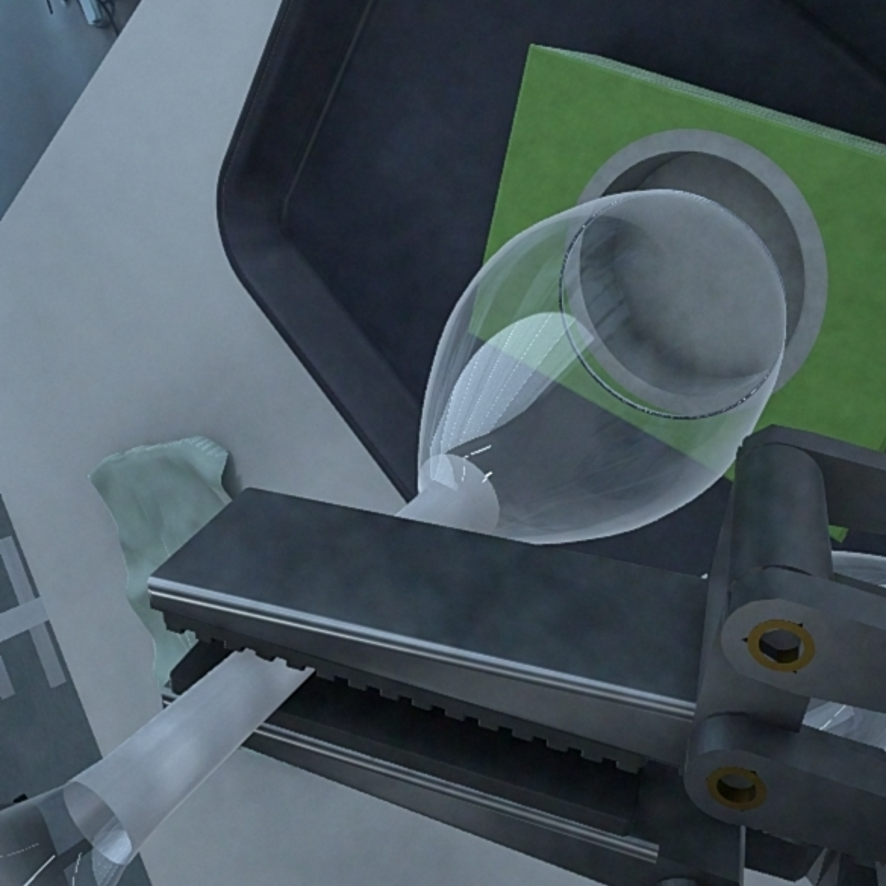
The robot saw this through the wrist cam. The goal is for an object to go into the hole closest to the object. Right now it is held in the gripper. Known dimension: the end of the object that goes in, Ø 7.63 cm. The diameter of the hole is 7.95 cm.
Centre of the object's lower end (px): (666, 308)
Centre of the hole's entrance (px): (682, 277)
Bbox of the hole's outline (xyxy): [579, 150, 804, 396]
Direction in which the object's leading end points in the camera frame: [0.43, -0.31, 0.85]
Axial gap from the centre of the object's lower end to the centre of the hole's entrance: 20.8 mm
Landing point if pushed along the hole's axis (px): (696, 297)

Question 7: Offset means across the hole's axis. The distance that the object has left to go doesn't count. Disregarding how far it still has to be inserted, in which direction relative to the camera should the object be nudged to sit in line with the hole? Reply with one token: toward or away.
away

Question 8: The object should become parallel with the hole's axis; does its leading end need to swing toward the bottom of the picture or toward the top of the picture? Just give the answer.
Down

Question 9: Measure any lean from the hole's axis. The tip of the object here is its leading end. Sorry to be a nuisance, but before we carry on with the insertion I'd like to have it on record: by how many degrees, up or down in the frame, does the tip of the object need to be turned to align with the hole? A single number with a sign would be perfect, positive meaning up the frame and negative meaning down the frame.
-9°

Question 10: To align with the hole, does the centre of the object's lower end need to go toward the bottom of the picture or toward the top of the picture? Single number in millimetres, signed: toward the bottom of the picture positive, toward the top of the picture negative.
-7.6

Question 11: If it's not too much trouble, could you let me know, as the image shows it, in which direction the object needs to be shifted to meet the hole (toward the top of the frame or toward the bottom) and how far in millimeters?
Toward the top of the frame, 7.6 mm

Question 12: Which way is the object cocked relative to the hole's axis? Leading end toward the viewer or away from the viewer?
Away

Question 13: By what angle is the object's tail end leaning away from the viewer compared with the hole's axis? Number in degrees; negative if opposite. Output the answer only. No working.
-4
